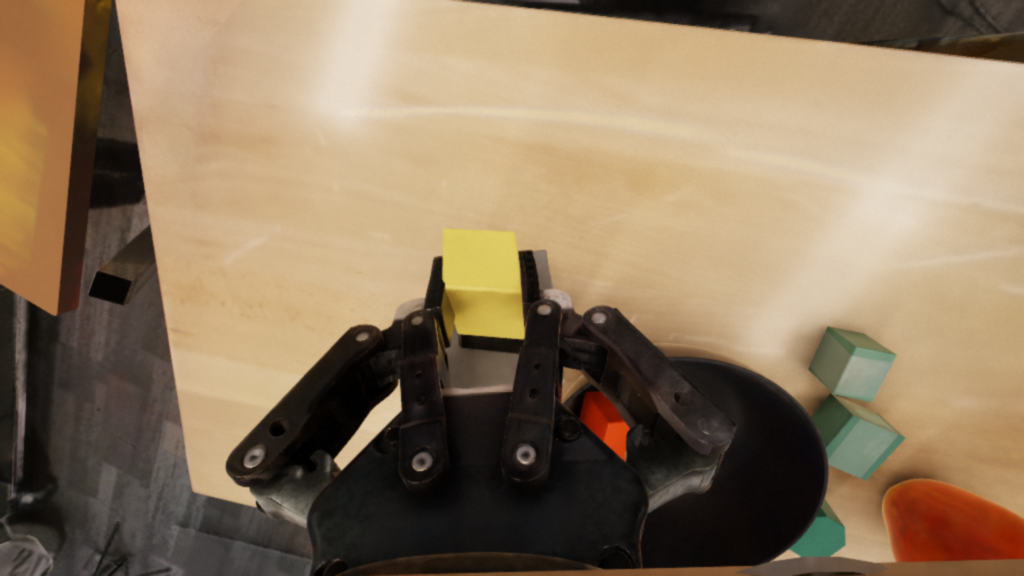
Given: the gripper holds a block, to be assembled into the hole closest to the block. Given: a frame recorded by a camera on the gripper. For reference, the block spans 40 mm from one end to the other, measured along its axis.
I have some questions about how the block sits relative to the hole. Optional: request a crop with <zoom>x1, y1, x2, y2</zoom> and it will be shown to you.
<zoom>410, 200, 570, 360</zoom>
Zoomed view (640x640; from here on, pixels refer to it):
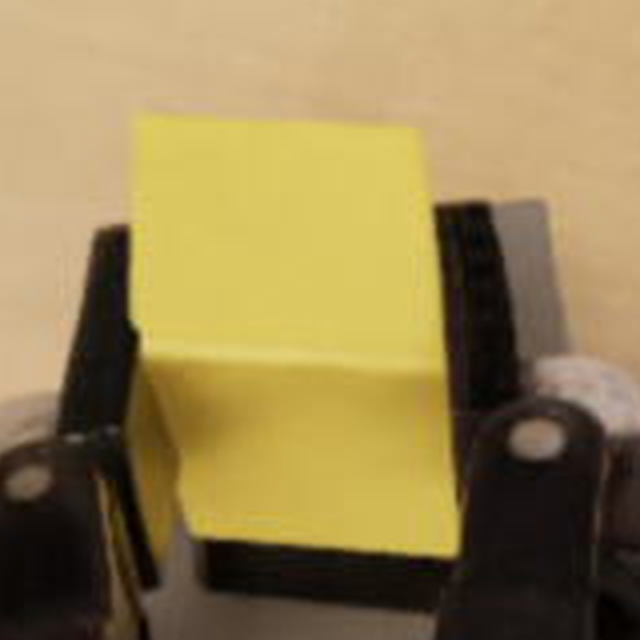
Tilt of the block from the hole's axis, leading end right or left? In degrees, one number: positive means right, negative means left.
1
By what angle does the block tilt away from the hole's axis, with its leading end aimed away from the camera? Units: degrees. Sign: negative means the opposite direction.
-11
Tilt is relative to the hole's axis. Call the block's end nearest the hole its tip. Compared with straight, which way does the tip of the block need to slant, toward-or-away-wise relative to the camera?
Away from the camera
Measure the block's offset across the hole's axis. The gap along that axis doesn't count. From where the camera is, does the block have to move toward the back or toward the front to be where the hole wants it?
front
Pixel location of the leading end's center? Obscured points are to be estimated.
(317, 433)
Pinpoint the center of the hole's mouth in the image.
(326, 469)
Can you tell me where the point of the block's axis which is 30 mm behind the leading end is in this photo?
(291, 287)
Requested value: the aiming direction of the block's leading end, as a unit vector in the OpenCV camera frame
[0.05, 0.57, 0.82]
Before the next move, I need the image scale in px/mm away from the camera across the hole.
7.5
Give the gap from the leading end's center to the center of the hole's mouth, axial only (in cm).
0.42 cm
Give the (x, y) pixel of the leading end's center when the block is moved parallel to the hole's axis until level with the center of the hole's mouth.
(318, 445)
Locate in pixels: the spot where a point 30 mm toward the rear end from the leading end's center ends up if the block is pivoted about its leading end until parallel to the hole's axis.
(301, 331)
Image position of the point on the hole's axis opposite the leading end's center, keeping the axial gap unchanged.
(325, 457)
